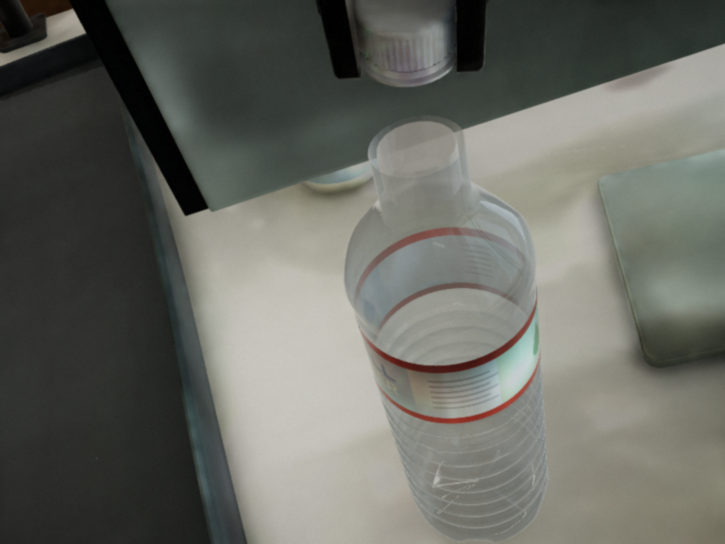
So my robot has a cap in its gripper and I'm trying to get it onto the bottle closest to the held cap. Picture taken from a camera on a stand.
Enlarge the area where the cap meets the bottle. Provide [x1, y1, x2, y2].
[260, 0, 530, 270]
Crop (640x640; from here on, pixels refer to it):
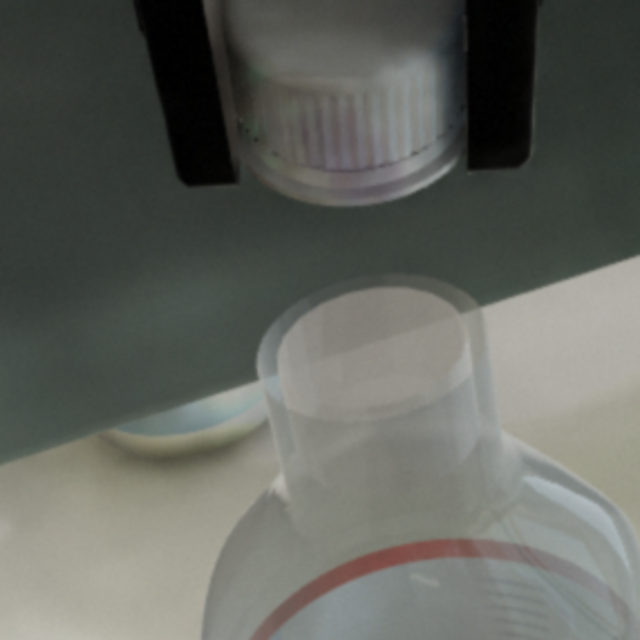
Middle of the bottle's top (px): (371, 345)
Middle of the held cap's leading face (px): (354, 115)
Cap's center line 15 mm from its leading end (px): (345, 4)
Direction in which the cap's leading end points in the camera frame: [0.11, 0.51, 0.85]
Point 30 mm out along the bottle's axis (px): (327, 116)
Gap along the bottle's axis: 25.2 mm
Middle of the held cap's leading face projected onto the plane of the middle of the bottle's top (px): (388, 303)
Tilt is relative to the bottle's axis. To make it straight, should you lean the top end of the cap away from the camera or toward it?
away
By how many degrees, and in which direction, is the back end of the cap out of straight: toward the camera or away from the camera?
13°, toward the camera
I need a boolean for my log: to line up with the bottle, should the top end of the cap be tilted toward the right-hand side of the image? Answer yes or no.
no
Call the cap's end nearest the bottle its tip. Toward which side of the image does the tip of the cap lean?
Left
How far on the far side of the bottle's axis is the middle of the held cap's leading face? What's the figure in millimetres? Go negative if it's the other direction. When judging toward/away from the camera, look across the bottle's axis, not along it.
+7.2
